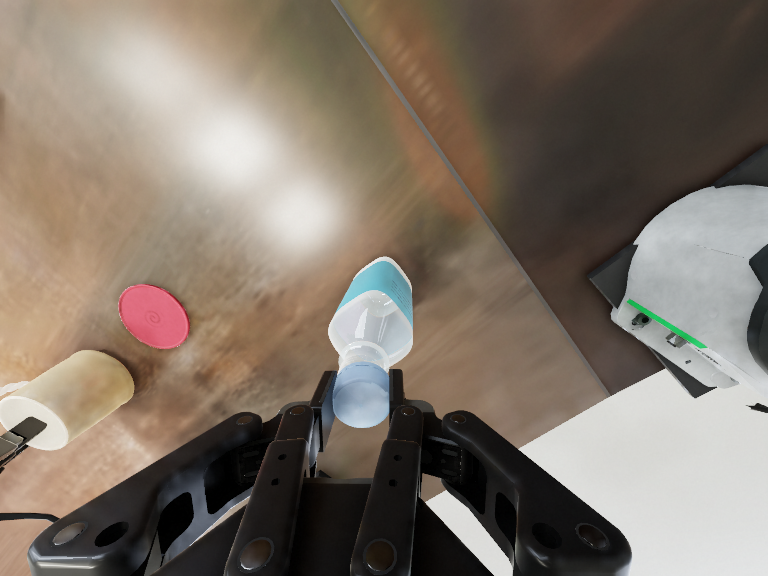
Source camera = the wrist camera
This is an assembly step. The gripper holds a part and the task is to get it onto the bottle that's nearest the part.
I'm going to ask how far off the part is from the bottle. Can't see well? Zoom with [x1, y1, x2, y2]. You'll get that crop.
[300, 310, 410, 420]
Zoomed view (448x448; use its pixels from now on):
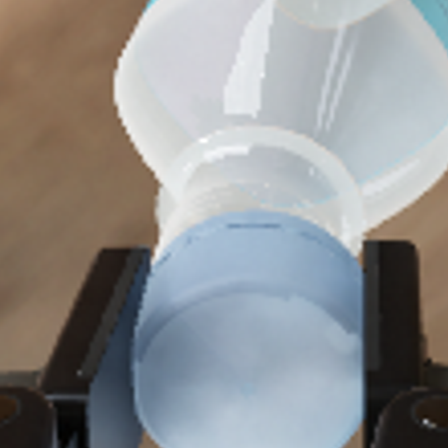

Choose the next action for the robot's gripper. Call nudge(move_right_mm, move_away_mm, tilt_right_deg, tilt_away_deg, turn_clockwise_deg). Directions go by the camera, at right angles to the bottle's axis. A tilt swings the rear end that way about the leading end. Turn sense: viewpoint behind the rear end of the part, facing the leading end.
nudge(-2.5, 3.5, -4, 5, 0)
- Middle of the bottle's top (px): [243, 287]
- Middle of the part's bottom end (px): [258, 307]
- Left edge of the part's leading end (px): [144, 286]
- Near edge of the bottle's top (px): [261, 210]
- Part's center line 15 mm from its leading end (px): [249, 383]
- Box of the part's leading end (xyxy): [143, 207, 372, 401]
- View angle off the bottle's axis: 40°
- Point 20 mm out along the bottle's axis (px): [218, 391]
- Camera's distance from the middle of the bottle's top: 18.0 cm
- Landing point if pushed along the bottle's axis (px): [265, 271]
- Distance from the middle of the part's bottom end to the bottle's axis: 4 mm
